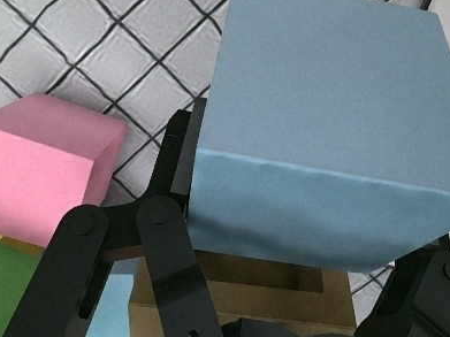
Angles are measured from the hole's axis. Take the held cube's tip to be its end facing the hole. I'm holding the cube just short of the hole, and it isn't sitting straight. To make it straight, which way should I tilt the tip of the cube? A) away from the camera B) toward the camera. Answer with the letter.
B
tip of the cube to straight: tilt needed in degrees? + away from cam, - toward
-12°
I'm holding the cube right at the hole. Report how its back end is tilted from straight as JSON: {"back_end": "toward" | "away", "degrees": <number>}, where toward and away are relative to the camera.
{"back_end": "toward", "degrees": 12}
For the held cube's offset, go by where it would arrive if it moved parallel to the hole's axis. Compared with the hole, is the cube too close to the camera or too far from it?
Too close
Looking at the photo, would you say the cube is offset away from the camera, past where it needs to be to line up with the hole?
No
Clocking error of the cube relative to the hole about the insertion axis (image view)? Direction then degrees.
CW 2 deg
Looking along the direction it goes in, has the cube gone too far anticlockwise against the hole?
No
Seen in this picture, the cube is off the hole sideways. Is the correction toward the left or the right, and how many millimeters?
Toward the left, 8.0 mm
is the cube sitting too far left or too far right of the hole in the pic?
too far right
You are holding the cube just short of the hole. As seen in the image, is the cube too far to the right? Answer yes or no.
Yes
